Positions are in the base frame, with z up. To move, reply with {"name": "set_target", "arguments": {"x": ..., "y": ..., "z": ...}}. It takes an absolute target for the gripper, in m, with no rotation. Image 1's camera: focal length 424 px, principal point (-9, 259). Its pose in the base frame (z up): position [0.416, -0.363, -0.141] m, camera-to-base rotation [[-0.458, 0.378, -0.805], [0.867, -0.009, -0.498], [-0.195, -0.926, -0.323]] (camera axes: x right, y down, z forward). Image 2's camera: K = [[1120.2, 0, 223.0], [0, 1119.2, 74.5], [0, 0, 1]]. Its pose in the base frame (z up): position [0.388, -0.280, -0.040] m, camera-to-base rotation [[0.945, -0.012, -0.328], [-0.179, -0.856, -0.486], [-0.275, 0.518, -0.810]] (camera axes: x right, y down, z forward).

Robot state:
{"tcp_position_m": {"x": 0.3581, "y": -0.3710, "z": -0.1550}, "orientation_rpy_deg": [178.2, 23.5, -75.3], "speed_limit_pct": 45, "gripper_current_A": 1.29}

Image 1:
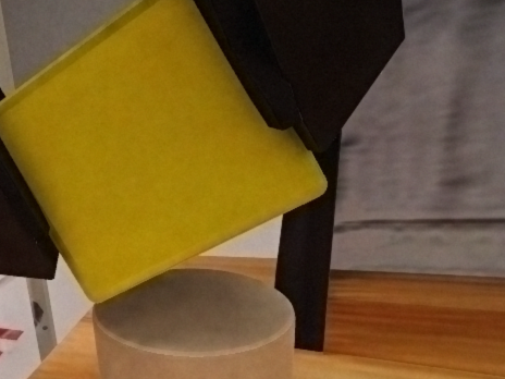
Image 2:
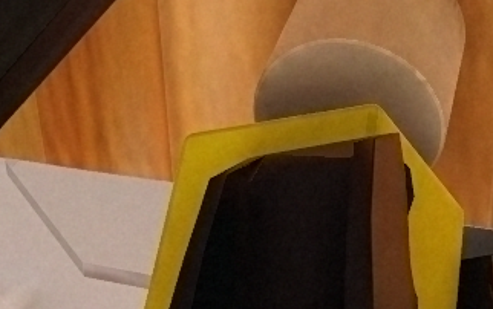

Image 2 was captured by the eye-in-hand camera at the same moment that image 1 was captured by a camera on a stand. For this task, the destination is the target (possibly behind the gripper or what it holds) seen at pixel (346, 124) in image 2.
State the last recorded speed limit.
45%
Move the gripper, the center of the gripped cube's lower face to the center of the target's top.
{"name": "set_target", "arguments": {"x": 0.3587, "y": -0.3712, "z": -0.1666}}
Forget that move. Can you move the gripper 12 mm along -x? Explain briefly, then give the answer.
Now at {"x": 0.3581, "y": -0.3710, "z": -0.1550}
Move by {"x": -0.0120, "y": 0.0000, "z": 0.0000}
x: 0.3581 - 0.0120 = 0.3461
y: -0.3710 + 0.0000 = -0.3710
z: -0.1550 + 0.0000 = -0.1550
Answer: {"name": "set_target", "arguments": {"x": 0.3461, "y": -0.3710, "z": -0.1550}}
